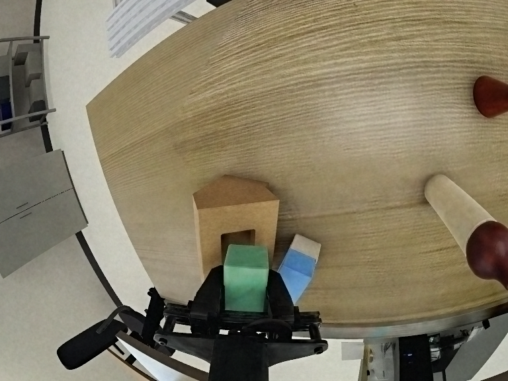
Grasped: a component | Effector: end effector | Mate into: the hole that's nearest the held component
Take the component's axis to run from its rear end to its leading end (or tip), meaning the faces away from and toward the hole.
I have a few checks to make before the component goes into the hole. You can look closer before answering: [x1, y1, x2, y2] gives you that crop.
[150, 180, 290, 320]
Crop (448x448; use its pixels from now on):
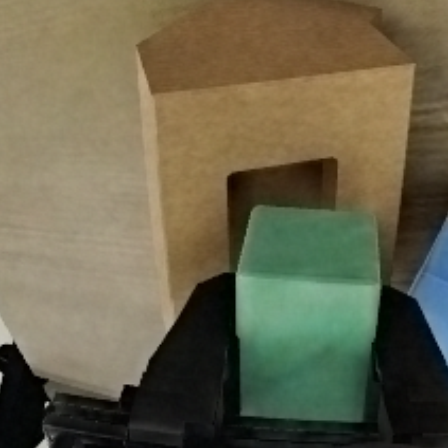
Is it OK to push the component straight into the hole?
No. Swing the component's rear end 18.6 degrees to the right and 13.7 degrees away from the viewer, pivoting on its leading end. Then guide it straight in.
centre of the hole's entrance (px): (282,254)
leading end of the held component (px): (308,304)
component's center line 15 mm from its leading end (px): (306,342)
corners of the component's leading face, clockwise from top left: (251,202), (377,210), (358,388), (250,381)
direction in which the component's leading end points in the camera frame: [0.02, -0.28, 0.96]
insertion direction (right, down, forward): [-0.36, -0.36, 0.86]
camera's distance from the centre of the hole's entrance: 20.1 cm
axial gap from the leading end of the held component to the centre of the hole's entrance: 21.6 mm
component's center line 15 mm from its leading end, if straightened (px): (330,344)
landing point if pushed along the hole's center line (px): (282,253)
